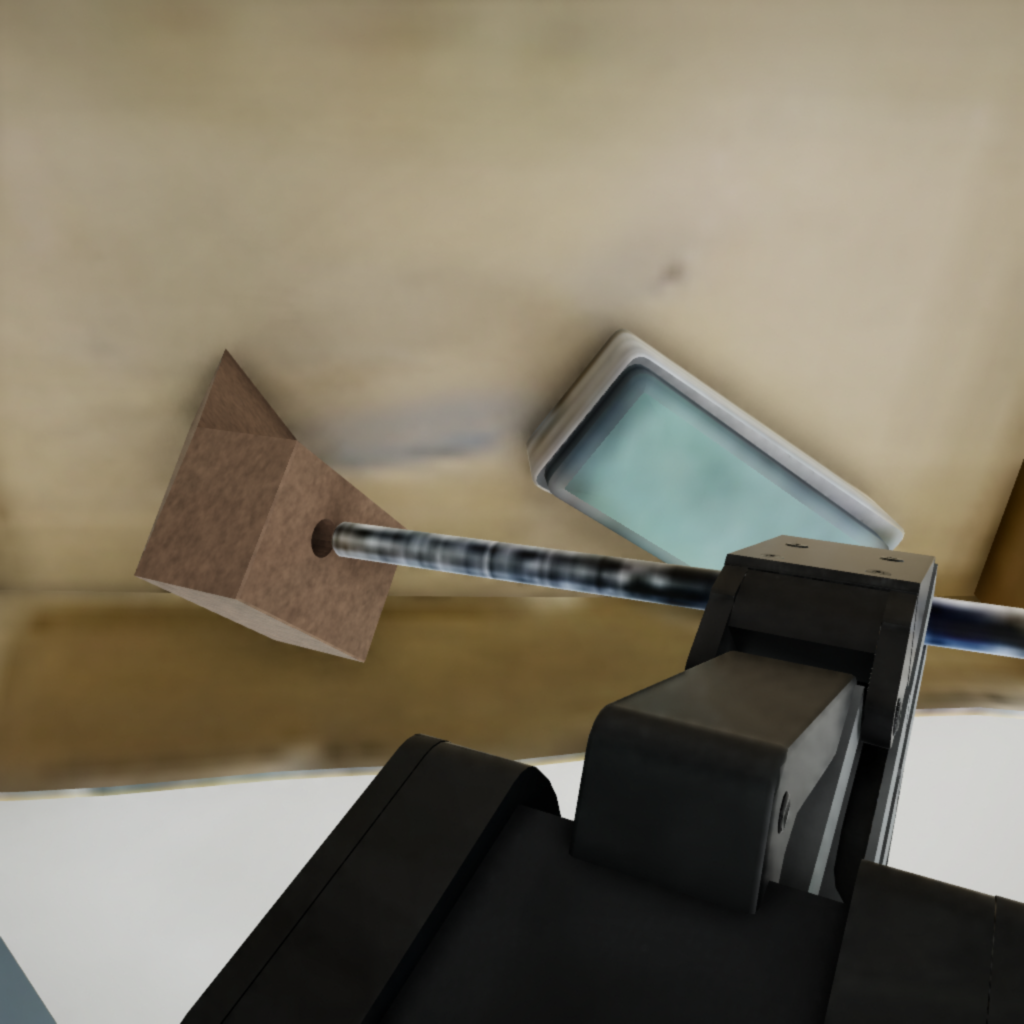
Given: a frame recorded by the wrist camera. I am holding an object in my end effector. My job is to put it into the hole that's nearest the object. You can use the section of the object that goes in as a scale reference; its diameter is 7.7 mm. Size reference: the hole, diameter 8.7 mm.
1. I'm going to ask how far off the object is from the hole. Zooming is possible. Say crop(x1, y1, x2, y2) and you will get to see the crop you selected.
crop(290, 490, 460, 660)
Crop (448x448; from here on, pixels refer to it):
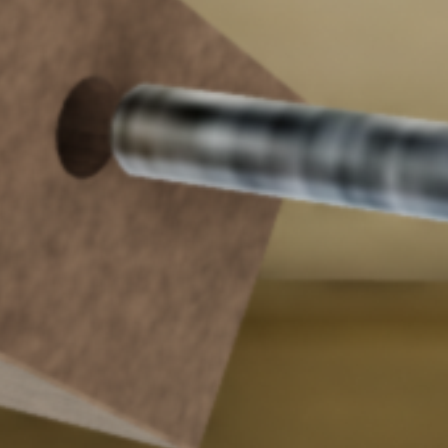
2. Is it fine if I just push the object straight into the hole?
No. Swing the object's back end 2 deg down in the image, pivoting on its leading end. Shift the object 1 mm down in the image and 1 mm toward the camera. Then guide it straight in.
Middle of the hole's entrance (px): (89, 127)
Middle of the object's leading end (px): (130, 127)
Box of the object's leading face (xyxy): [103, 82, 156, 173]
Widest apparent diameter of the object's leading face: 92 px
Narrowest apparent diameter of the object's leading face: 52 px
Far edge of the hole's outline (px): (119, 133)
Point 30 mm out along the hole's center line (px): (395, 184)
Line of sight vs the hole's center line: 54 deg
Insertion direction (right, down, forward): [-0.89, -0.14, 0.43]
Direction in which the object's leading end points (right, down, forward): [-0.91, -0.10, 0.40]
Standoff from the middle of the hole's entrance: 3 mm
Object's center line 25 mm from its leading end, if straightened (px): (385, 175)
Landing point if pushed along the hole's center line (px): (100, 122)
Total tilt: 3 deg
